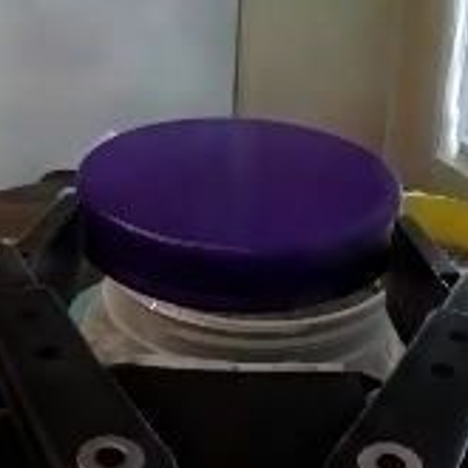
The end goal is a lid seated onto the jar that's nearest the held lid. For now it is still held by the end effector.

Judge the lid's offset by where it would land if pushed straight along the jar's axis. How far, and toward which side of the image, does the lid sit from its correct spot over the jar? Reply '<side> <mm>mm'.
left 5.8mm
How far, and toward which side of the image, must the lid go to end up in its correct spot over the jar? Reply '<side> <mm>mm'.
right 5.8mm
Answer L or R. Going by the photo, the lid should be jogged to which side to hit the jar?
R
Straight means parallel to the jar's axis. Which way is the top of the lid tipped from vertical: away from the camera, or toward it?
toward
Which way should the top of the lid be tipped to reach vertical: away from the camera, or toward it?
away
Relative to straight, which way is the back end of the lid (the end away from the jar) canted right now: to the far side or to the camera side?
Camera side
